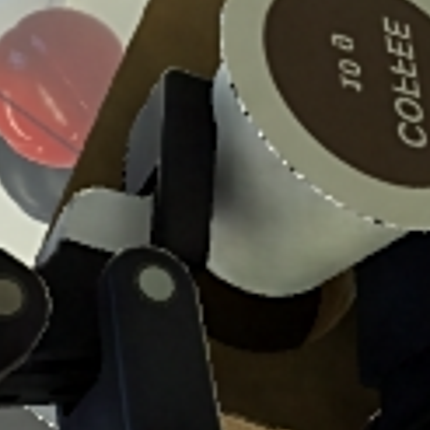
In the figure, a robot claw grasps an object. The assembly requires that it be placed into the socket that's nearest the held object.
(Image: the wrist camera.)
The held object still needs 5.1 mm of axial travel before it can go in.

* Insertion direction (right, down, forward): [-0.19, 0.40, 0.90]
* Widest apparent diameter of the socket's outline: 218 px
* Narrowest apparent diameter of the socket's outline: 200 px
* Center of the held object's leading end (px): (261, 207)
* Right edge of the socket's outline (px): (363, 249)
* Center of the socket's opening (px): (260, 244)
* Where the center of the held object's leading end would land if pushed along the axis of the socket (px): (254, 216)
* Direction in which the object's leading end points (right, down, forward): [-0.35, 0.48, 0.81]
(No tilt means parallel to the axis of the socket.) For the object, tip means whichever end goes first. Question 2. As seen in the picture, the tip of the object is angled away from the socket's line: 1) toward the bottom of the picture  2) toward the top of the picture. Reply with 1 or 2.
1
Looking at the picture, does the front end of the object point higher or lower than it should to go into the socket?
lower
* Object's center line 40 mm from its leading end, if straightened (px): (328, 107)
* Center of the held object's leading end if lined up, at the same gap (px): (267, 235)
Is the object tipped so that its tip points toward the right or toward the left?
Its tip points toward the left.
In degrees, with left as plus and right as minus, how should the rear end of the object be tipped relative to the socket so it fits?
+10°
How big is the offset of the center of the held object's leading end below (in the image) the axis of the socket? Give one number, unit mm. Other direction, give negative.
-5.7
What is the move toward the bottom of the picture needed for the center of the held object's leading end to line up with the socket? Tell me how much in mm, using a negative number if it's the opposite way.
5.7
